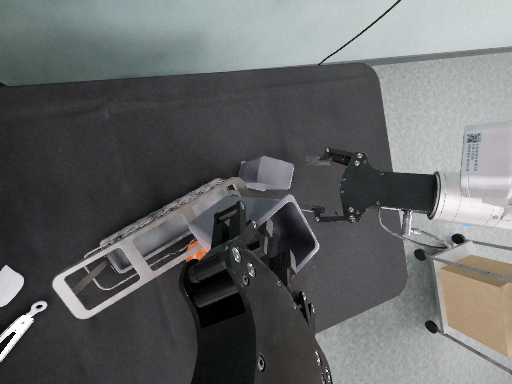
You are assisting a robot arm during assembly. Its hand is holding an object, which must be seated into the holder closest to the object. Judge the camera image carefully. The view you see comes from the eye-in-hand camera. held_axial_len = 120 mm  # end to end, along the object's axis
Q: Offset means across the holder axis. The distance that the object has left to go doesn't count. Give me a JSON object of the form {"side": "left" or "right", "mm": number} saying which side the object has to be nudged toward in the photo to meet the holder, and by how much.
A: {"side": "right", "mm": 9}

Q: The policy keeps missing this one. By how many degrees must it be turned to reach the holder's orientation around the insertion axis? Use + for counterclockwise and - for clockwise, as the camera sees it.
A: -5°

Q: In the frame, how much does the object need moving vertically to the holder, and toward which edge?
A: 12 mm, toward the top edge

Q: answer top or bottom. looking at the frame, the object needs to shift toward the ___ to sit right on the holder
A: top

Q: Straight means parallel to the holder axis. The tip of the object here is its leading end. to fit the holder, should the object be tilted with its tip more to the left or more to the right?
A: right
